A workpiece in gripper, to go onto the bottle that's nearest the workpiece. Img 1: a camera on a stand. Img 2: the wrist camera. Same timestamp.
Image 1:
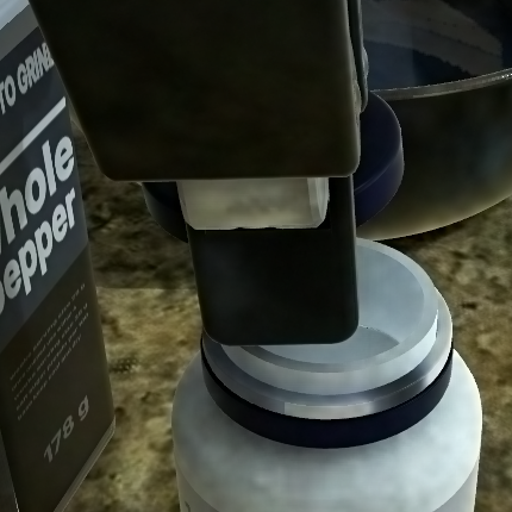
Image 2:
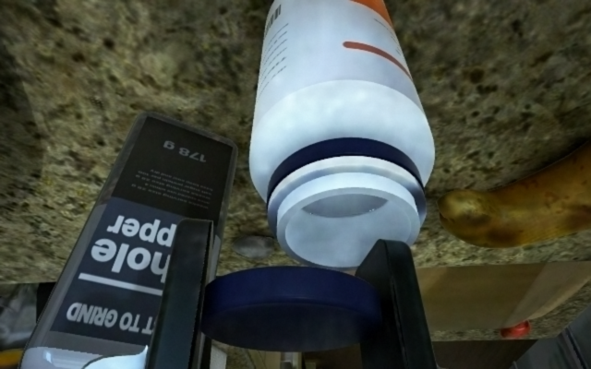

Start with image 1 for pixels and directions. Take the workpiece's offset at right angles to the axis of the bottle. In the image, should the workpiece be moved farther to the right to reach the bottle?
Yes

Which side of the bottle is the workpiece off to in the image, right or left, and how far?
Left, 7.4 mm

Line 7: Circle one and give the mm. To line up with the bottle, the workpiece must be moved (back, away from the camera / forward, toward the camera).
Forward, toward the camera, 12.4 mm

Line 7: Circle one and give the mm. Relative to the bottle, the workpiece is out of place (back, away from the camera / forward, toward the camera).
Back, away from the camera, 12.4 mm

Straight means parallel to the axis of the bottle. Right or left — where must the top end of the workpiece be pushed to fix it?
It must be pushed to the right.

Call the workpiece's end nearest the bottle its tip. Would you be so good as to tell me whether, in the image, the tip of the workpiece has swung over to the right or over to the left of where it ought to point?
It has swung 7° over to the right.

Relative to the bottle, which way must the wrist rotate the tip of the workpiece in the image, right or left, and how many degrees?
Left, 7 degrees
